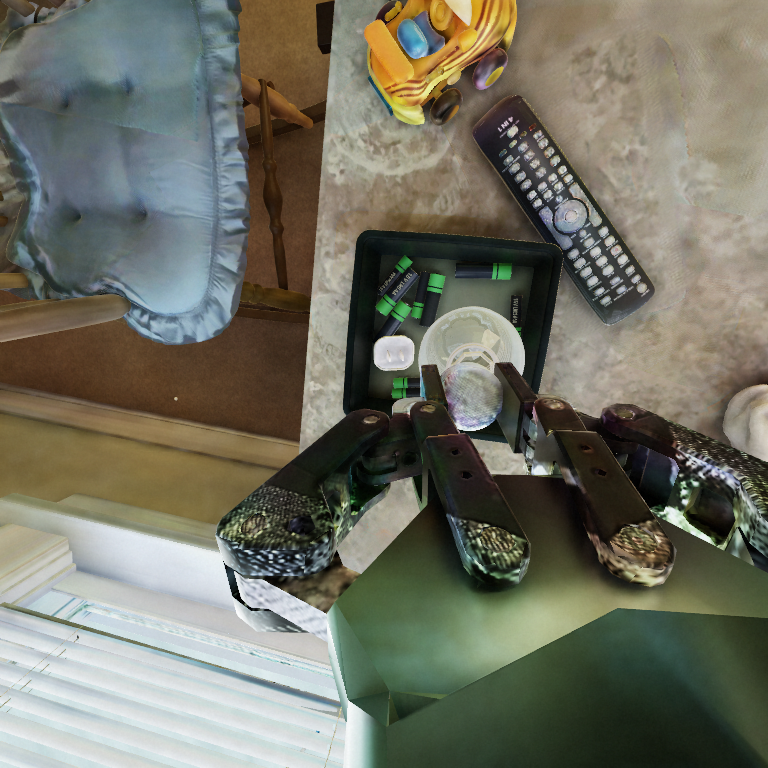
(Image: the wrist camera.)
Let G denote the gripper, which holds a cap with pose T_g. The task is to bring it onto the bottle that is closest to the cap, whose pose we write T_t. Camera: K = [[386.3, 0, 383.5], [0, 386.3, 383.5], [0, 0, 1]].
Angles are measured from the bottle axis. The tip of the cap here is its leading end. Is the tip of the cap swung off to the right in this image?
No.
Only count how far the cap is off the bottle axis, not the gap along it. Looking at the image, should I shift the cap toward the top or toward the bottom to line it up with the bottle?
Shift it toward the top of the image.
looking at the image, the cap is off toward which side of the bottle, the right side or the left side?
the left side
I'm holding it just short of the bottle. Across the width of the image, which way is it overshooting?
To the left.
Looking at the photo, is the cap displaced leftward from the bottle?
Yes
